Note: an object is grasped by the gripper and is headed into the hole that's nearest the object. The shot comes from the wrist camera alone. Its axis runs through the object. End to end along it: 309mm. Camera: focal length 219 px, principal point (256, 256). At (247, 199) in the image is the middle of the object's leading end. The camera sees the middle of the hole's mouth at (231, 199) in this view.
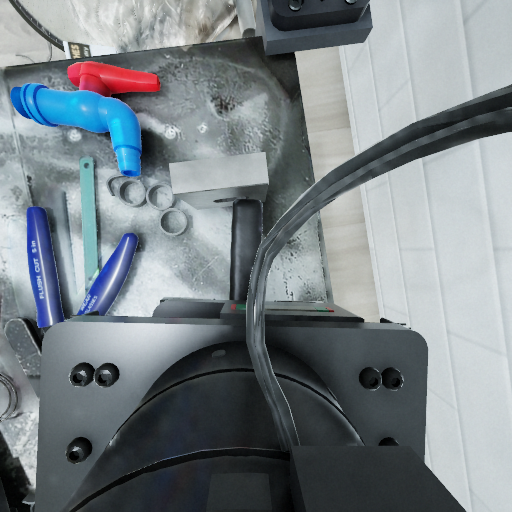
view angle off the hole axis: 77 degrees
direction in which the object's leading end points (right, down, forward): [0.04, -1.00, -0.03]
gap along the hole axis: 3 mm
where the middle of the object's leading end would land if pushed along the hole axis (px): (247, 193)
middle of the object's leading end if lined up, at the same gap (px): (231, 204)
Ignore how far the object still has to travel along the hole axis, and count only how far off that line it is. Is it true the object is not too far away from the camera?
Yes
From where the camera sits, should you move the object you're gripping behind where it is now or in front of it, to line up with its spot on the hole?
Behind
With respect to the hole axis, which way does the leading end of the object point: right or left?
right
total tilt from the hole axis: 9 degrees
